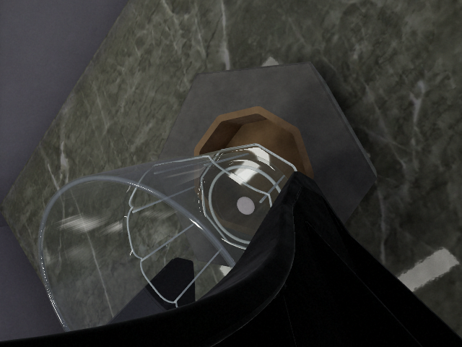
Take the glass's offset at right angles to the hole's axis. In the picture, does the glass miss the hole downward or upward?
It misses downward in the picture.
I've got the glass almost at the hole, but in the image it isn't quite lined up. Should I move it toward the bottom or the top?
top
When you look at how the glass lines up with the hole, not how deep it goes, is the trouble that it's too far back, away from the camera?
No
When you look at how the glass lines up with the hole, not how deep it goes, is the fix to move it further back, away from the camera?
Yes
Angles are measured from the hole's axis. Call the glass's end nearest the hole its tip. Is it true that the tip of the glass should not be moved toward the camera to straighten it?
Yes
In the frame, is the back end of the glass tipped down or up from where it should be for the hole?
down
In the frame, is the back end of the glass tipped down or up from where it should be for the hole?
down
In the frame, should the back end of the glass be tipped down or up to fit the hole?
up
